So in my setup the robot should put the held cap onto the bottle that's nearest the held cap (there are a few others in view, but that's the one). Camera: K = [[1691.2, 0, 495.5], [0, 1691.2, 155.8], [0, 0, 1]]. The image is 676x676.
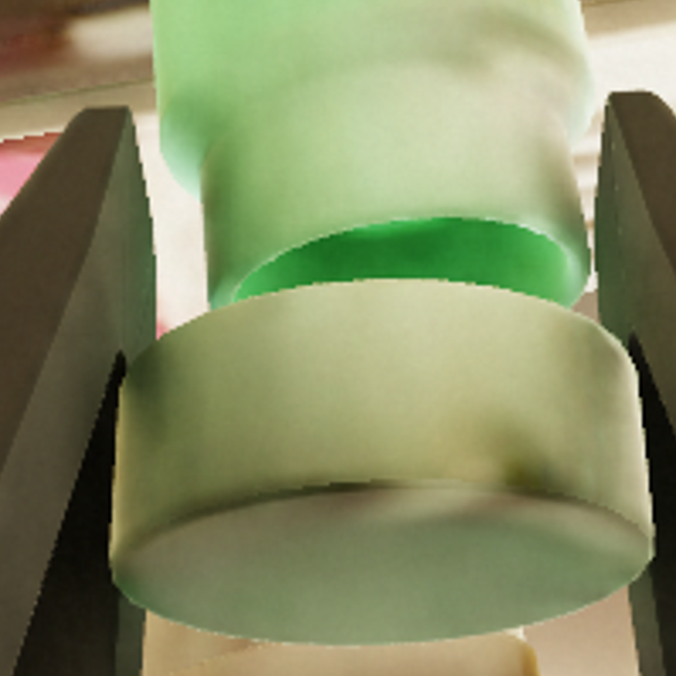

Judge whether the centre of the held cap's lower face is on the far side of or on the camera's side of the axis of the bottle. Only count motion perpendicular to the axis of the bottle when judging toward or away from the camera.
Camera's side

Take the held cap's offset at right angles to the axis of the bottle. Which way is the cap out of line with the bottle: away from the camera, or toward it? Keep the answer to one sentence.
It is out of line toward the camera.

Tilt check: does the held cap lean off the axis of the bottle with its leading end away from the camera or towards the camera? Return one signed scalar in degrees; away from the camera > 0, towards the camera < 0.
+1

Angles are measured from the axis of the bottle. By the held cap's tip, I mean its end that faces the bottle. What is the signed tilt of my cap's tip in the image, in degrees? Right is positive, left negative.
5°

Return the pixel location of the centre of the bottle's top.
(403, 302)

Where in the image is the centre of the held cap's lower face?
(380, 389)

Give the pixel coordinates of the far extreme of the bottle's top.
(411, 376)

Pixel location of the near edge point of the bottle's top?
(394, 211)

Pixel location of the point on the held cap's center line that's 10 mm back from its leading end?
(385, 559)

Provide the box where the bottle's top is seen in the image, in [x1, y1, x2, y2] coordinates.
[207, 209, 593, 380]

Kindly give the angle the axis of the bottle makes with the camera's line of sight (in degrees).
65°

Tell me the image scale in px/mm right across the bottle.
15.5

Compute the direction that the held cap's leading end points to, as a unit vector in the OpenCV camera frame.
[-0.06, -0.86, 0.51]

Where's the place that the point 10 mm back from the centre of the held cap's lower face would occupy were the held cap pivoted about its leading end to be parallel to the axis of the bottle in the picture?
(401, 559)

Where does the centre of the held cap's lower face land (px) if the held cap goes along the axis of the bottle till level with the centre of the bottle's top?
(364, 252)

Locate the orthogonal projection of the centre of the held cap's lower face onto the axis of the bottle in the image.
(421, 433)
